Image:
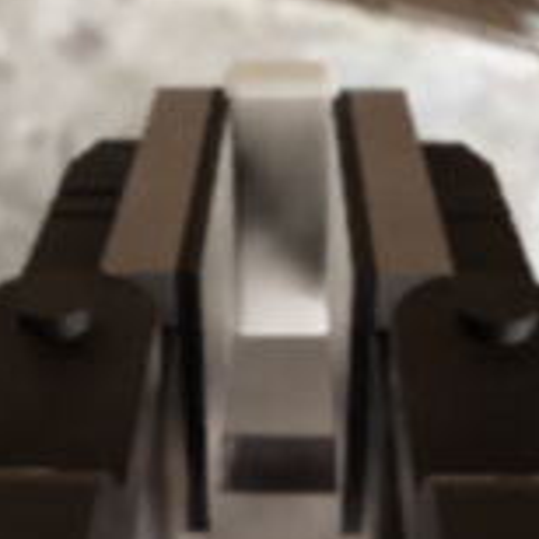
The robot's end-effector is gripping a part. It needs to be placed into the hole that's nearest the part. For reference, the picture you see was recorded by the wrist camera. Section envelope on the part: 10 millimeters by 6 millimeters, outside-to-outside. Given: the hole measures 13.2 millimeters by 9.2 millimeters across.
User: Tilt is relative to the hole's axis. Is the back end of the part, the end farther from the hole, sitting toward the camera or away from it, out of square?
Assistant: Toward the camera
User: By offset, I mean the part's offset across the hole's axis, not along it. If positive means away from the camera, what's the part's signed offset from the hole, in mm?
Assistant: +9 mm
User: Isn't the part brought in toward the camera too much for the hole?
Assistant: No
